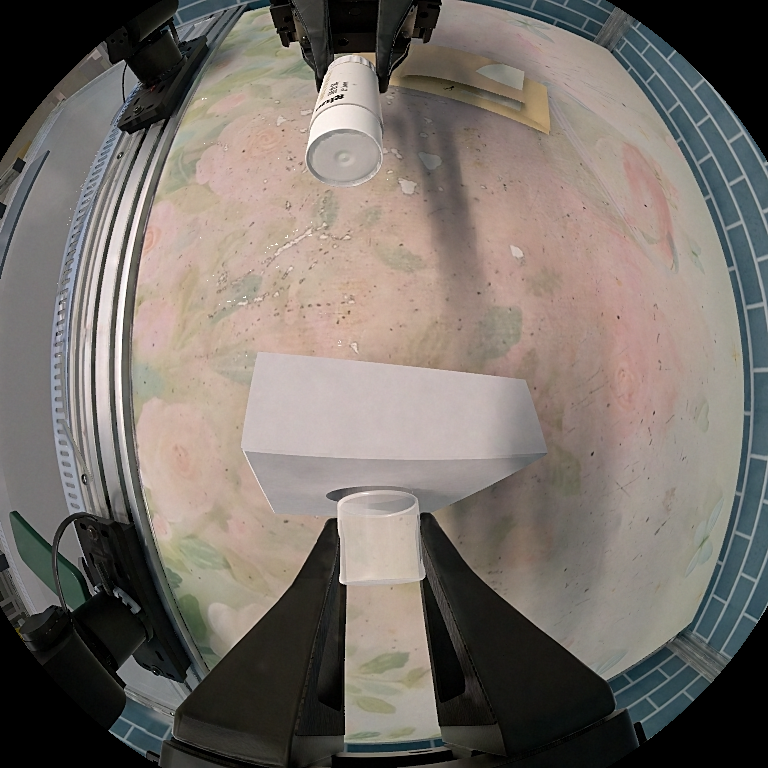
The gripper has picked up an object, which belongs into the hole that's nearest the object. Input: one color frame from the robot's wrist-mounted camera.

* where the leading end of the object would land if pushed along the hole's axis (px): [377, 493]
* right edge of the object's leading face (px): [417, 501]
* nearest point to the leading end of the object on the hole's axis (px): [369, 506]
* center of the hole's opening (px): [369, 495]

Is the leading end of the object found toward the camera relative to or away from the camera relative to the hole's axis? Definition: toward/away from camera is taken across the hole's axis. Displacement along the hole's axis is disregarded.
toward

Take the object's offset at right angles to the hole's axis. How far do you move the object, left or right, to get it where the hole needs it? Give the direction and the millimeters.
2.6 mm left

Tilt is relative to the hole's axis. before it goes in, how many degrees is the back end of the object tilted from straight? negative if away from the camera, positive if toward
+9°

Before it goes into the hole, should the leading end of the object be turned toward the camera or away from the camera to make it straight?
toward
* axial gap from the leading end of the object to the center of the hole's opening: 3.5 mm
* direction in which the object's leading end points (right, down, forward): [-0.06, -0.75, 0.66]
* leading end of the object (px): [377, 504]
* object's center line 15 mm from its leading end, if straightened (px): [380, 550]
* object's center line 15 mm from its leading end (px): [380, 549]
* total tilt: 9 deg
